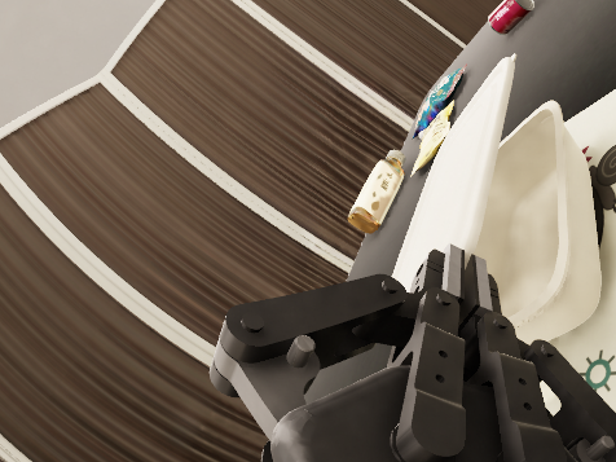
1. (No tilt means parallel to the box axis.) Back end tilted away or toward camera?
away

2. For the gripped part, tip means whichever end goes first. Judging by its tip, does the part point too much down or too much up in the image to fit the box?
up

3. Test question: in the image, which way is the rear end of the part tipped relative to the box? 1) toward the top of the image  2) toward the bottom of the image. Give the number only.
2

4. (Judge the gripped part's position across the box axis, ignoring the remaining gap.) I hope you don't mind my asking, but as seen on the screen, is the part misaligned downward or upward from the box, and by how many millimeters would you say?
Downward, 2.1 mm

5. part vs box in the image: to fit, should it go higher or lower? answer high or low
high
